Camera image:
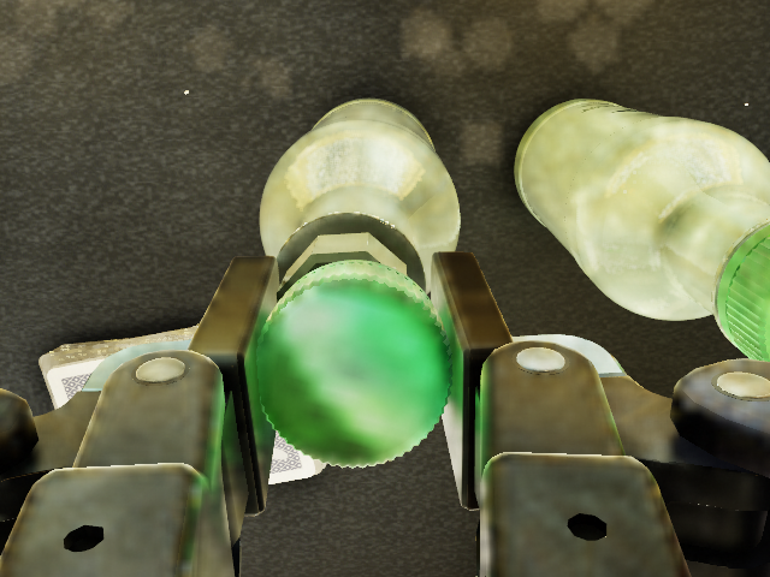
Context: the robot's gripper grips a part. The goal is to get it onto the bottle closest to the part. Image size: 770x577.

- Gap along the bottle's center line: 3 mm
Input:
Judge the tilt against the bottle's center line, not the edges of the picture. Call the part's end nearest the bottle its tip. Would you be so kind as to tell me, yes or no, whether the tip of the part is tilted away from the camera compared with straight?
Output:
Yes
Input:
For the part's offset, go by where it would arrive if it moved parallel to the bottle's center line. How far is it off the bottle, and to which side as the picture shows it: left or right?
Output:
2 mm to the right
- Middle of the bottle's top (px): (344, 315)
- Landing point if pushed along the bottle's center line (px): (356, 338)
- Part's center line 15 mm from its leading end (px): (353, 373)
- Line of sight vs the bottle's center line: 20°
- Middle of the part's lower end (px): (355, 347)
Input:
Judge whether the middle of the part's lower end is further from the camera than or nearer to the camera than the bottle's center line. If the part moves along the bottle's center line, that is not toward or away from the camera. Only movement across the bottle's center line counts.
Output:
Further
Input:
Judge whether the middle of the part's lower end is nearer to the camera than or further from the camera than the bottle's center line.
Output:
Further
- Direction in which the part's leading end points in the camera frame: [-0.02, -0.15, 0.99]
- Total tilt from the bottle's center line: 9°
